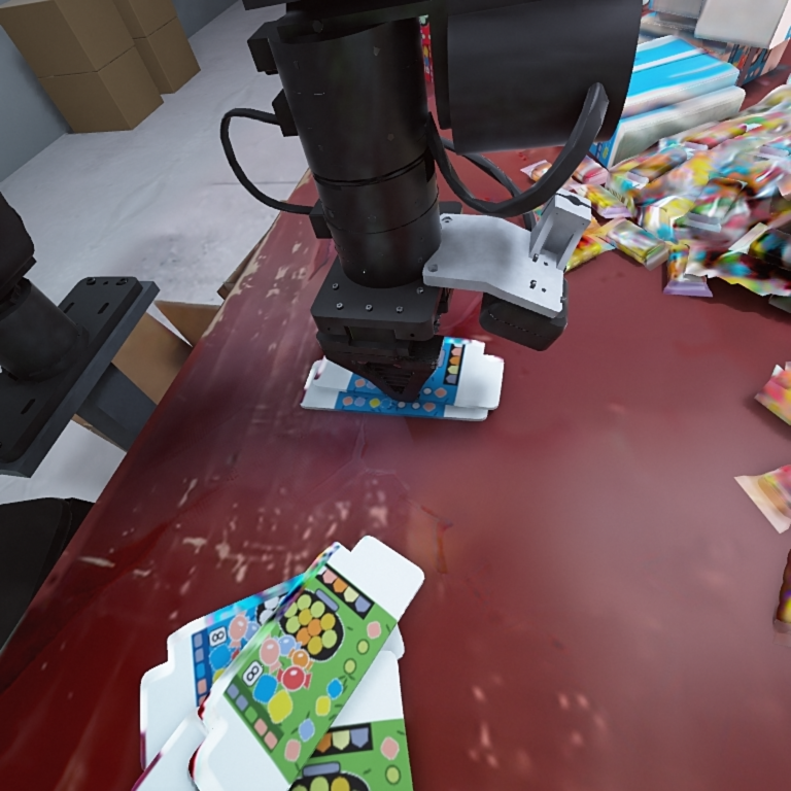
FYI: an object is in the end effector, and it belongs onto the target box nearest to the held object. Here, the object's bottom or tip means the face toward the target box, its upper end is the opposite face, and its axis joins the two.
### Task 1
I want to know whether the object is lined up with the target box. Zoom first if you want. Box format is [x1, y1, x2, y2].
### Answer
[220, 200, 630, 610]
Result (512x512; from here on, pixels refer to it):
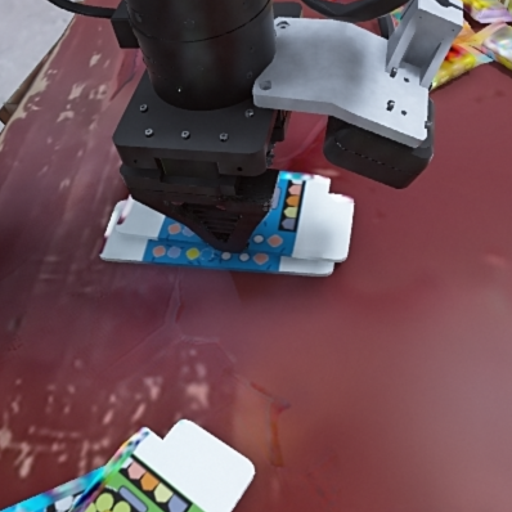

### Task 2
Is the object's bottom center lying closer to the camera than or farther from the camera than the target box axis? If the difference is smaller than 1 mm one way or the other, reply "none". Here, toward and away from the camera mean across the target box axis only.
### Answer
Farther

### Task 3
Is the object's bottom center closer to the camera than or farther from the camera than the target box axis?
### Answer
Farther

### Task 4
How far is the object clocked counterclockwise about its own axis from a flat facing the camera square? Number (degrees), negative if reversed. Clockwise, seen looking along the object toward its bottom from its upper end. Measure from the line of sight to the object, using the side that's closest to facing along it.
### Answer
-22

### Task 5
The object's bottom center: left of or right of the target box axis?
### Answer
Right

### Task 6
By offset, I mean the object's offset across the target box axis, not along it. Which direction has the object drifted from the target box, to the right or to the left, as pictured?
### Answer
It has drifted to the right.

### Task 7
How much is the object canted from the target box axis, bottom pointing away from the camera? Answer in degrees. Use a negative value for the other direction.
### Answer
0

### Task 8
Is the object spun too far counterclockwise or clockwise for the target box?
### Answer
Clockwise

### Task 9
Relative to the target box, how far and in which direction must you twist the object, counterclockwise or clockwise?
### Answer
Twist it 4° counterclockwise.

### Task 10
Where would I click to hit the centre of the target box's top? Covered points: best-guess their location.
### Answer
[218, 223]

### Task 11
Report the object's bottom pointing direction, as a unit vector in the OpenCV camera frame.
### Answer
[0.15, 0.58, 0.80]

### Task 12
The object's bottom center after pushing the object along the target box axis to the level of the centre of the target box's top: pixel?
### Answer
[235, 209]
